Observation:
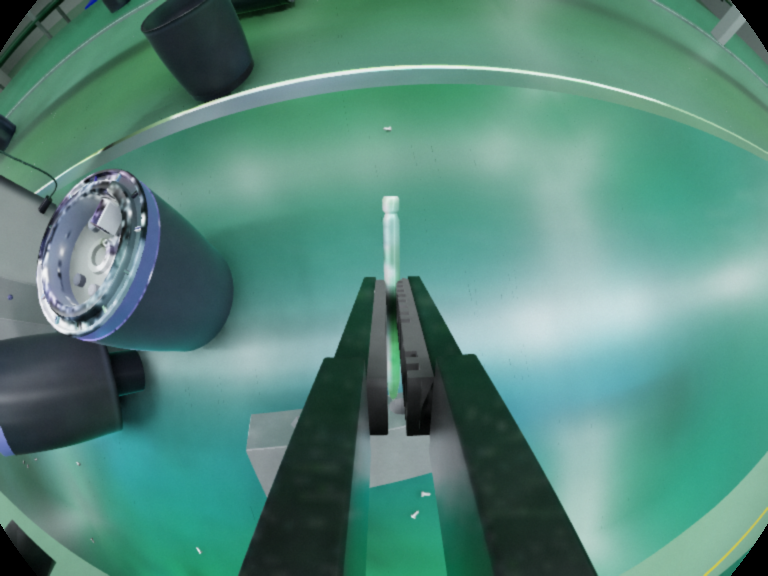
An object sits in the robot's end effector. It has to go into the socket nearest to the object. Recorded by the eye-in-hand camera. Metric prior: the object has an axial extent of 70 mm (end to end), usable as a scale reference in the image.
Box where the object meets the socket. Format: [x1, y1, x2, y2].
[320, 310, 450, 440]
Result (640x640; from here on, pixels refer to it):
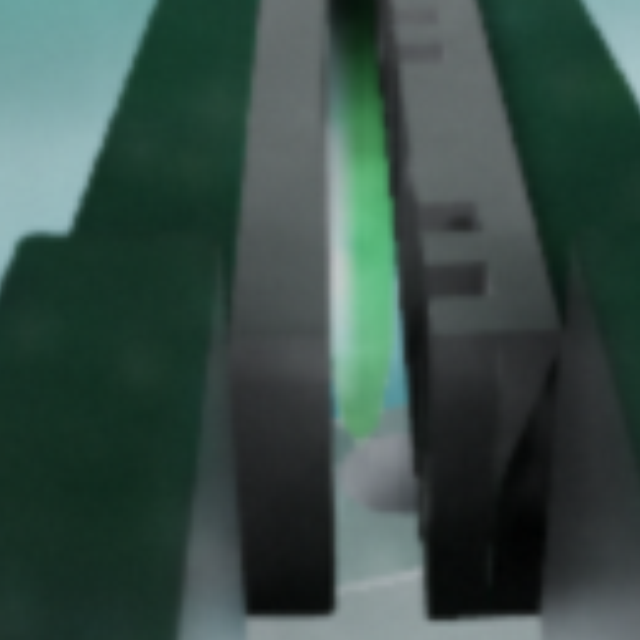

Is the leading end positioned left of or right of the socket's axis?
Left

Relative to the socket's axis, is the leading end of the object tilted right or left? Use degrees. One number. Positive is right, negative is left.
-1.1

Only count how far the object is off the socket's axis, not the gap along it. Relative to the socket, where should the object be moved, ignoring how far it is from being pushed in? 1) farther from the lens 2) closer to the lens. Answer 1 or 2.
2

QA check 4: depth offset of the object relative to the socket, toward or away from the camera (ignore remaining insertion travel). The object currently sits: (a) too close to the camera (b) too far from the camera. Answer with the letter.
b

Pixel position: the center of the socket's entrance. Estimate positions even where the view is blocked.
(403, 472)

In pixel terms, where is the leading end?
(361, 450)

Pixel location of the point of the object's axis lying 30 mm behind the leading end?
(357, 78)

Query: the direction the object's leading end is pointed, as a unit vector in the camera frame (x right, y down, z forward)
[0.02, 0.96, 0.29]

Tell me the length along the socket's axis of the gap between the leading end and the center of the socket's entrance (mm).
0.9 mm

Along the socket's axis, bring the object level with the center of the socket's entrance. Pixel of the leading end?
(361, 460)

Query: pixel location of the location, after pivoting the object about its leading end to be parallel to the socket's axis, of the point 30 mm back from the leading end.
(348, 78)
